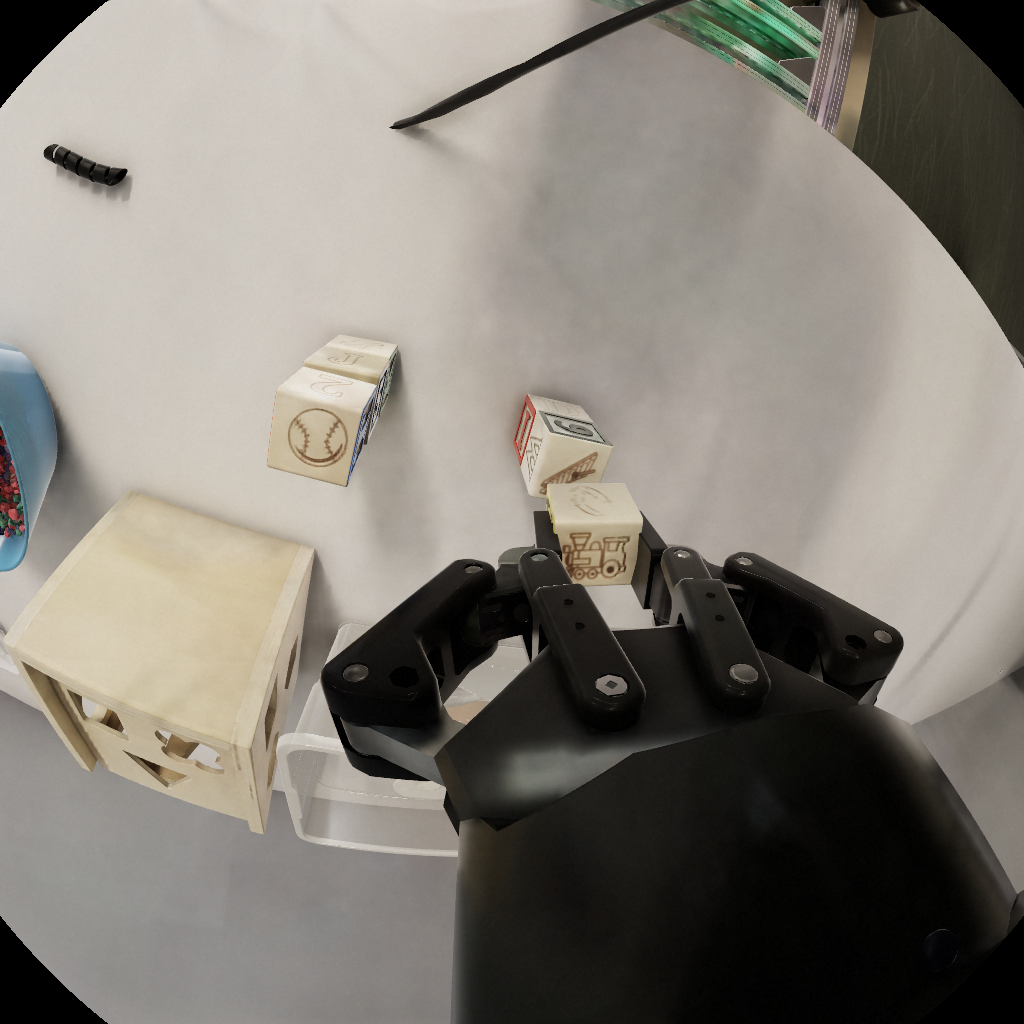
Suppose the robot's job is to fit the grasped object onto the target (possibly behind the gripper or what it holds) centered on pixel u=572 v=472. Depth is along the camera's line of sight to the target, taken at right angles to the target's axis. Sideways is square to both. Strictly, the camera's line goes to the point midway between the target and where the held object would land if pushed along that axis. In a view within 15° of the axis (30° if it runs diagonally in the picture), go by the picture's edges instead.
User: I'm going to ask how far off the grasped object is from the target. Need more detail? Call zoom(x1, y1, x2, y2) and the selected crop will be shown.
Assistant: zoom(440, 360, 680, 600)
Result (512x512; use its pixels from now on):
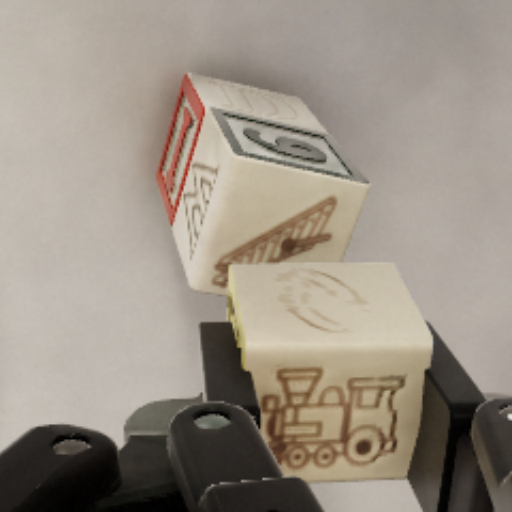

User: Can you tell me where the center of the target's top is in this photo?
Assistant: (281, 239)

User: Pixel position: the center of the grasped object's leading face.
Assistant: (306, 328)

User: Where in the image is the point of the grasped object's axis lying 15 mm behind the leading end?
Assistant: (320, 371)

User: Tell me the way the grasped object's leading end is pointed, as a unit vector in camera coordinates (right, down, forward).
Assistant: [-0.02, -0.49, 0.87]

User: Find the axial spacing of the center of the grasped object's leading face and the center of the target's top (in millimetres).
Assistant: 21.7

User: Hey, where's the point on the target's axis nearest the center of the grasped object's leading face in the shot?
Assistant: (309, 293)

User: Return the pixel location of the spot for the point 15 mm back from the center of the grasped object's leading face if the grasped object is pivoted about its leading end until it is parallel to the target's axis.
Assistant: (328, 374)

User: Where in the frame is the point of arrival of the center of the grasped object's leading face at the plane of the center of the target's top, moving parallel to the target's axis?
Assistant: (279, 272)

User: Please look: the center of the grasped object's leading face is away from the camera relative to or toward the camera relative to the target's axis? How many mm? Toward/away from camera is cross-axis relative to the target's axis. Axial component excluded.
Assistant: 6.7 mm away

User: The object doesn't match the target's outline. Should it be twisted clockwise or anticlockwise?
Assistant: clockwise

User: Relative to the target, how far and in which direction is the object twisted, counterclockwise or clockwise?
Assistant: It's twisted 15° counterclockwise.

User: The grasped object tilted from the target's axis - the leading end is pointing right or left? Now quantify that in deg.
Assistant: 4 degrees right

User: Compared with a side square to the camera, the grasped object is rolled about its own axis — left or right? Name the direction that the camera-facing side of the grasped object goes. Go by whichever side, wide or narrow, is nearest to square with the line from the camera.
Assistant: Right

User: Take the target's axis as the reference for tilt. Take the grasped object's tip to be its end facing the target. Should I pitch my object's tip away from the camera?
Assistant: No.

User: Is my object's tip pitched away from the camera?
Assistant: Yes.
